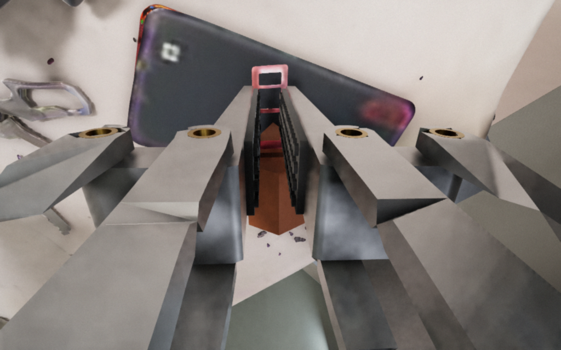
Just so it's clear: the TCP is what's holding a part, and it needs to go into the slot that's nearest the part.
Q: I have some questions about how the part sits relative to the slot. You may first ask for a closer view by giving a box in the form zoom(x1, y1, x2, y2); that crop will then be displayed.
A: zoom(190, 40, 330, 180)
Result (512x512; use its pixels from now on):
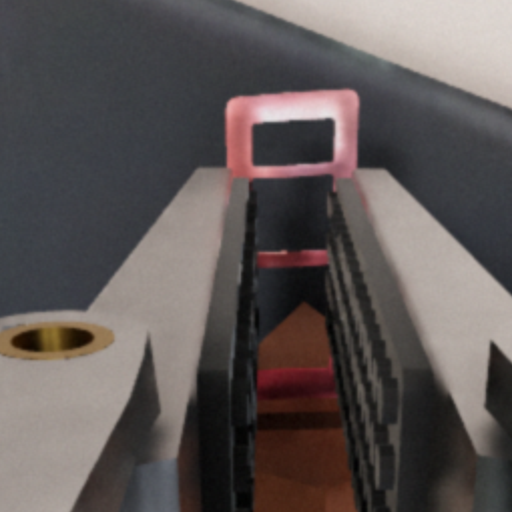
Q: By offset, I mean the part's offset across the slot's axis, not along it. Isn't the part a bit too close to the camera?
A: No
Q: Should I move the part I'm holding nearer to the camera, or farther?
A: I should move it nearer.
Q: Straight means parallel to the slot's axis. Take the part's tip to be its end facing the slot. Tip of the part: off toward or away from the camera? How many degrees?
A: Toward, 9°
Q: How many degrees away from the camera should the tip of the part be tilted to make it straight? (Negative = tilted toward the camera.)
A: 9°
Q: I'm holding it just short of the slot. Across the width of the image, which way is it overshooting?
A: To the left.
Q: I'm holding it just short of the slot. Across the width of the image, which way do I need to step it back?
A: To the right.
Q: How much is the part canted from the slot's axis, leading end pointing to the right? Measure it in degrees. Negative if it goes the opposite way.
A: 0
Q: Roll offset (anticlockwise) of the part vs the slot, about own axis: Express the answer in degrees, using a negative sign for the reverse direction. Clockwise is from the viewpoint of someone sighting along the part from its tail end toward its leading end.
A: -1
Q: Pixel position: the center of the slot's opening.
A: x=317, y=420
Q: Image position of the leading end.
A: x=289, y=400
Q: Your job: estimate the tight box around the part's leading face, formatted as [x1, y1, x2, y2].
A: [229, 397, 349, 402]
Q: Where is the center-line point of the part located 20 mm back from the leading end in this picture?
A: x=286, y=252
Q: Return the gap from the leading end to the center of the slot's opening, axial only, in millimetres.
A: 2.0
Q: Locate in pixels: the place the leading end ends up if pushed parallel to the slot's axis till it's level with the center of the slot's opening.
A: x=289, y=413
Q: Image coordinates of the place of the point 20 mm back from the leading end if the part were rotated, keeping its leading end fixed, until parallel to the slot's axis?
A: x=286, y=258
